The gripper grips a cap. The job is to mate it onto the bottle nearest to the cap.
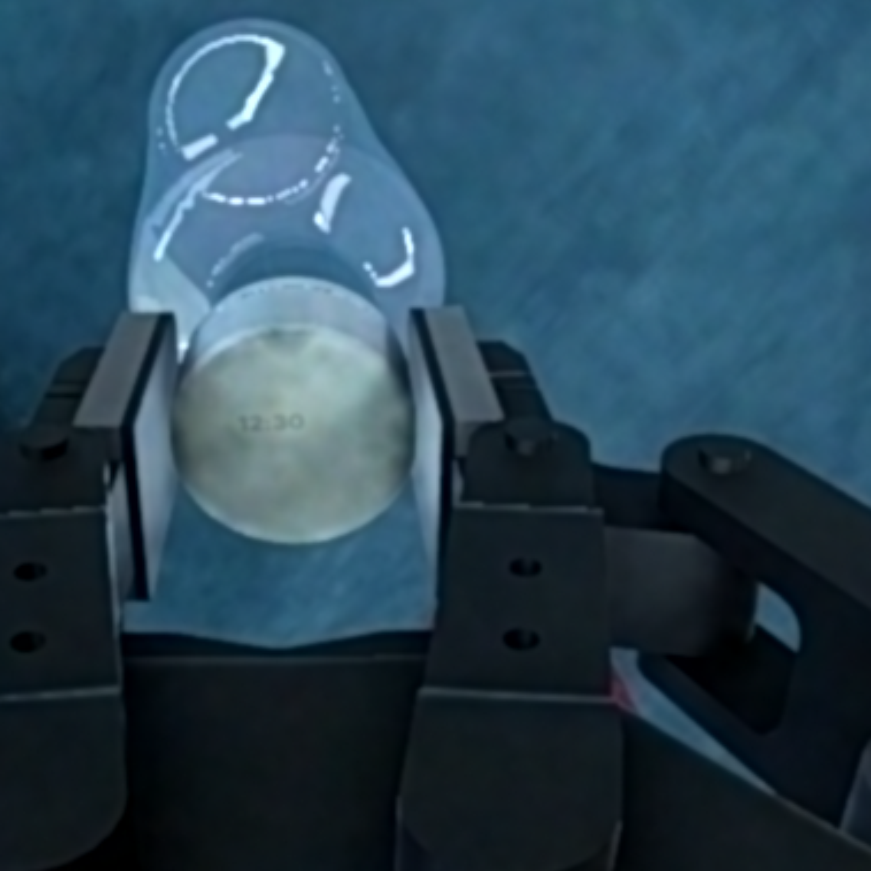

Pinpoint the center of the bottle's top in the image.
[301, 351]

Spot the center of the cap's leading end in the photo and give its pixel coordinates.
[294, 382]

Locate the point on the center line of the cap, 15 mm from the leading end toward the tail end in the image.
[292, 434]

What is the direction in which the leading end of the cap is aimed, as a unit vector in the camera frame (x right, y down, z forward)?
[0.01, -0.29, 0.96]

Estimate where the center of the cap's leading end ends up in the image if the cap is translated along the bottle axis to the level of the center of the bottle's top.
[286, 338]

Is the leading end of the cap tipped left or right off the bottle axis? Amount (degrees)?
right, 5°

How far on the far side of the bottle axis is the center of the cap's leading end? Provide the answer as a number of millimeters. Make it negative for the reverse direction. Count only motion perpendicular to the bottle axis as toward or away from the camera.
-2.6

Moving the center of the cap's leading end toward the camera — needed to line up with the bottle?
no

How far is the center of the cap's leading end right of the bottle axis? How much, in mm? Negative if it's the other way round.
-1.7

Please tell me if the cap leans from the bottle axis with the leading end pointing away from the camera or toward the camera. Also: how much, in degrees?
0°
